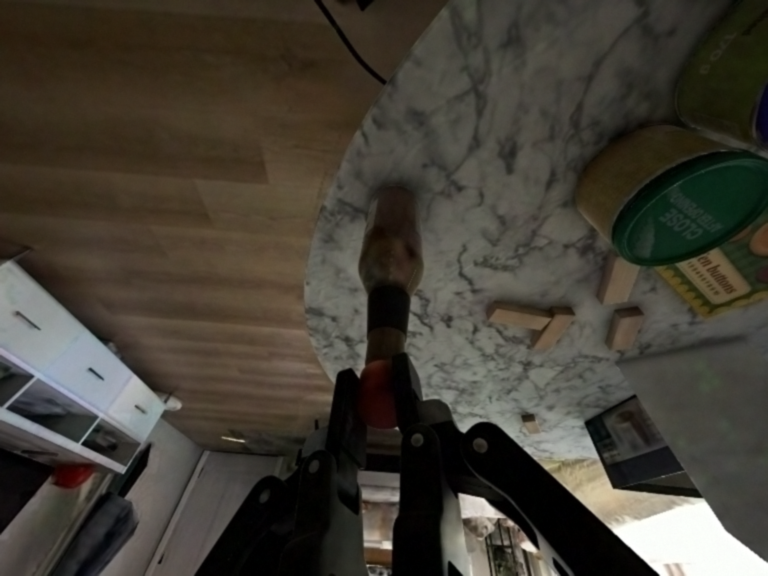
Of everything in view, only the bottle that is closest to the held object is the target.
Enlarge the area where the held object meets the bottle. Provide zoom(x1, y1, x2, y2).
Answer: zoom(320, 320, 440, 440)
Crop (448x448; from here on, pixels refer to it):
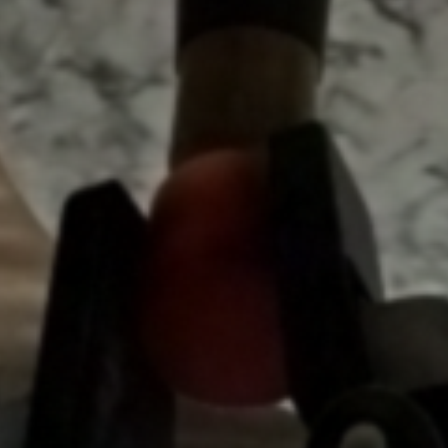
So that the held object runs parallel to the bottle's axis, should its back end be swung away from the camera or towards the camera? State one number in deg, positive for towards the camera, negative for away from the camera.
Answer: -22
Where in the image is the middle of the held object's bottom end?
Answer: (238, 226)
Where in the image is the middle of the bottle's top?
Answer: (242, 171)
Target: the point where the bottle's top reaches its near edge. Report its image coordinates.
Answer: (244, 129)
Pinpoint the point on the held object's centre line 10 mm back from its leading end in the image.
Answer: (233, 279)
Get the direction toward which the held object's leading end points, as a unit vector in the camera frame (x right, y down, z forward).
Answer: [0.06, -0.36, 0.93]
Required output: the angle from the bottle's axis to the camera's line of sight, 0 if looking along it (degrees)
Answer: 60
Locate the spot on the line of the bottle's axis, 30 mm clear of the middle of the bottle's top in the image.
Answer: (227, 396)
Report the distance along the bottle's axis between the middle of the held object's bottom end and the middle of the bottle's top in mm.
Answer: 7.4 mm
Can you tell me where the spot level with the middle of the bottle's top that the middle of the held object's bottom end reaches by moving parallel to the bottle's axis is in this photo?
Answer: (241, 177)
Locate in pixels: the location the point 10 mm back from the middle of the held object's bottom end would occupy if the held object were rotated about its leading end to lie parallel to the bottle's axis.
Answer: (233, 298)
